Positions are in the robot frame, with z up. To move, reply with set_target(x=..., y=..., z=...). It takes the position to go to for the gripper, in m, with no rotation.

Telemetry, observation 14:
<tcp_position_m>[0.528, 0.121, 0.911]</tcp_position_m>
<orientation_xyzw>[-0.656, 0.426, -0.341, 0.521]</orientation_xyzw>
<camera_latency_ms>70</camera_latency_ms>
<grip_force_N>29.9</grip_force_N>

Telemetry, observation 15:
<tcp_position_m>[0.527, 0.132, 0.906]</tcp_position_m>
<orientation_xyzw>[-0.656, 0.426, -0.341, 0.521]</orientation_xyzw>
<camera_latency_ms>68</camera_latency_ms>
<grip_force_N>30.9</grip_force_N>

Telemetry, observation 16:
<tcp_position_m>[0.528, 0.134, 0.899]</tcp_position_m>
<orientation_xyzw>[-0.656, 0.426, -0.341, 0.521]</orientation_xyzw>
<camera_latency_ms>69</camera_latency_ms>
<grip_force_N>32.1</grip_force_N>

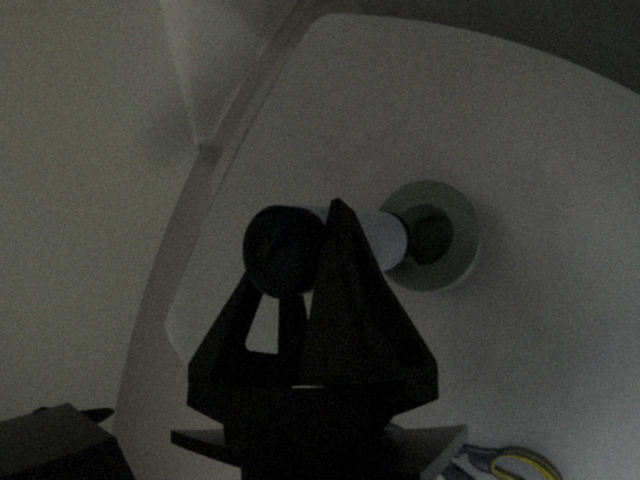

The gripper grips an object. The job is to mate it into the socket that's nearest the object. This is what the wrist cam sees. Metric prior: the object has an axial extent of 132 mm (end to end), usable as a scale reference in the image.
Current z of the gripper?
0.899
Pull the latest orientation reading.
[-0.656, 0.426, -0.341, 0.521]
